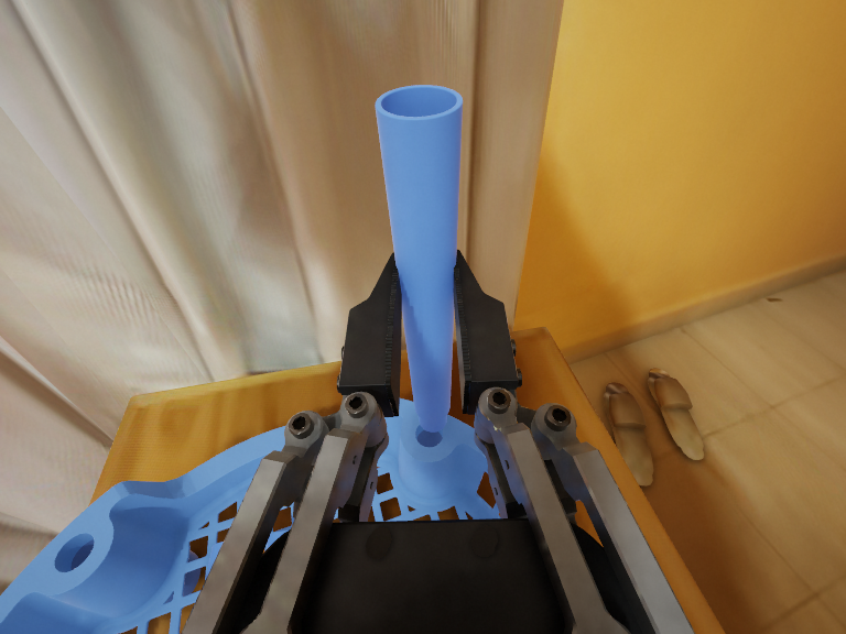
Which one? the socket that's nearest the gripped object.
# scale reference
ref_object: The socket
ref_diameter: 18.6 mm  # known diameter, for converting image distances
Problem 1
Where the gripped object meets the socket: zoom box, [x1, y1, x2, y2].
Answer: [370, 340, 500, 470]
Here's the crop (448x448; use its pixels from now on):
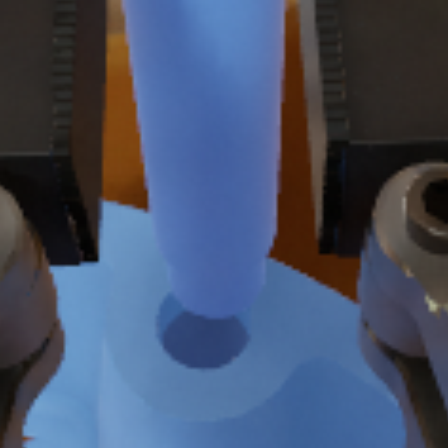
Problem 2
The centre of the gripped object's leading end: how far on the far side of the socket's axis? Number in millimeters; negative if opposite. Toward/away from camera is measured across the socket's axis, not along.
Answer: -0.6
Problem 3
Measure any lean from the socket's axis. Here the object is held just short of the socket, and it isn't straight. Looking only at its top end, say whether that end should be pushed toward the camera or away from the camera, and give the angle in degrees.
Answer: Away from the camera, 4.0°
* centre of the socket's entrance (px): [204, 322]
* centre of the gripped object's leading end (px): [216, 272]
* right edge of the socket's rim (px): [251, 320]
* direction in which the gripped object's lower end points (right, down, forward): [0.04, 0.64, 0.77]
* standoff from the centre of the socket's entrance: 21.3 mm
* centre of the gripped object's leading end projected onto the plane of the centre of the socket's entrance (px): [218, 325]
